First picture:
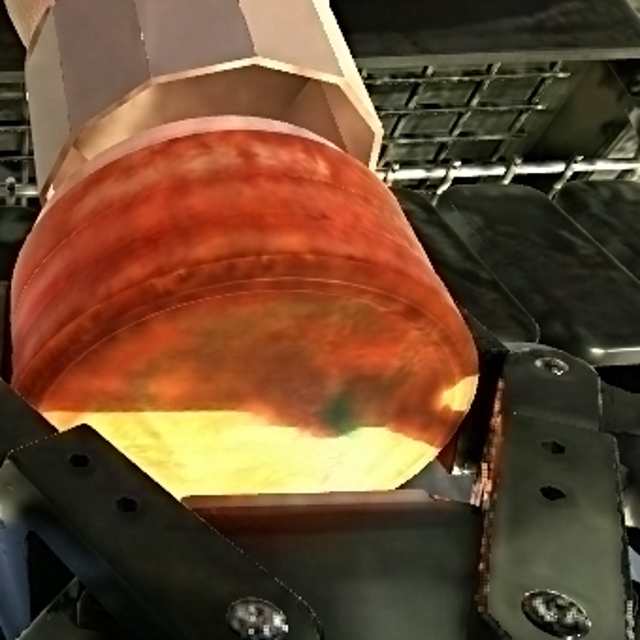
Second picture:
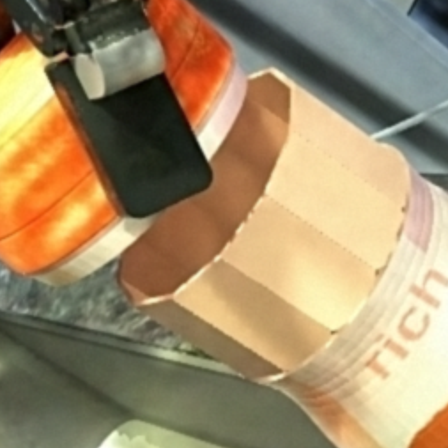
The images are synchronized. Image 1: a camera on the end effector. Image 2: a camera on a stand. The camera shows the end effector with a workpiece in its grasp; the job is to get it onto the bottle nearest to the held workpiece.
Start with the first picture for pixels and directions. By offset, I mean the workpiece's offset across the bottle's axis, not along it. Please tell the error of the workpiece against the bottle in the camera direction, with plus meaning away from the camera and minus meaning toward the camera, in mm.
+4 mm

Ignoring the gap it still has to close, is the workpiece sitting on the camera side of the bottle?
No

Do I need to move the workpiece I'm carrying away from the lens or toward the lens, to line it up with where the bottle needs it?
I need to move it toward the lens.

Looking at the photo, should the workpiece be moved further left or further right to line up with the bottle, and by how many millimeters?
Further right, 5 mm

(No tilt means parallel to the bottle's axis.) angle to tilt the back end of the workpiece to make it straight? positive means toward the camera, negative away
-11°

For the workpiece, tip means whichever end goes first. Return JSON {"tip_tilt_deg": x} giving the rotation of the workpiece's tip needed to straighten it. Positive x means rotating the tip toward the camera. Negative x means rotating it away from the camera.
{"tip_tilt_deg": 11}
